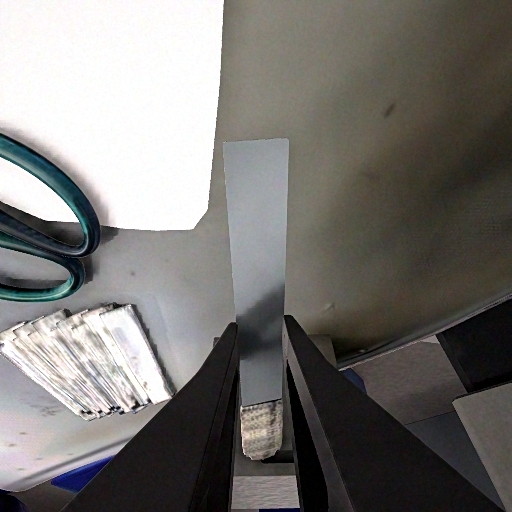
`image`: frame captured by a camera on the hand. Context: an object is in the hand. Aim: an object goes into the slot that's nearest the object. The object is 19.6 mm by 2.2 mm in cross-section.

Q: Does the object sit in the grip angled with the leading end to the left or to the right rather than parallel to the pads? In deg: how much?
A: 0 degrees

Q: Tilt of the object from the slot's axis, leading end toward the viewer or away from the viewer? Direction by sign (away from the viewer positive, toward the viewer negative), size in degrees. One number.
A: -8

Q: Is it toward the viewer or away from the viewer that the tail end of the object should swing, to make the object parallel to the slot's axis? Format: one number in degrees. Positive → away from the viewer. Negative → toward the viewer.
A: -8

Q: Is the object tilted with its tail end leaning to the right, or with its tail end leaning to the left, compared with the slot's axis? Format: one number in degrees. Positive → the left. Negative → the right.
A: -1

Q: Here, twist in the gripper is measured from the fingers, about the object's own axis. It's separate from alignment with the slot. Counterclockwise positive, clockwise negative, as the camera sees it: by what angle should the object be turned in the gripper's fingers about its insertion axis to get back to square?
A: -12°

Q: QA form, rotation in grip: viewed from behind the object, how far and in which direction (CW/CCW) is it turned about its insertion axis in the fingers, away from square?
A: 12° CCW

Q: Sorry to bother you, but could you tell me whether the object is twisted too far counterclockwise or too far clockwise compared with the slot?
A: Counterclockwise

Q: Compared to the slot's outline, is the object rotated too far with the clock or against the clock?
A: against
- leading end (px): (262, 456)
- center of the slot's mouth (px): (283, 456)
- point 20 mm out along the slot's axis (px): (284, 439)
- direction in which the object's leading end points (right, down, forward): [0.02, 0.86, 0.51]
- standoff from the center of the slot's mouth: 0.5 mm
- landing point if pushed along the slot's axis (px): (262, 457)
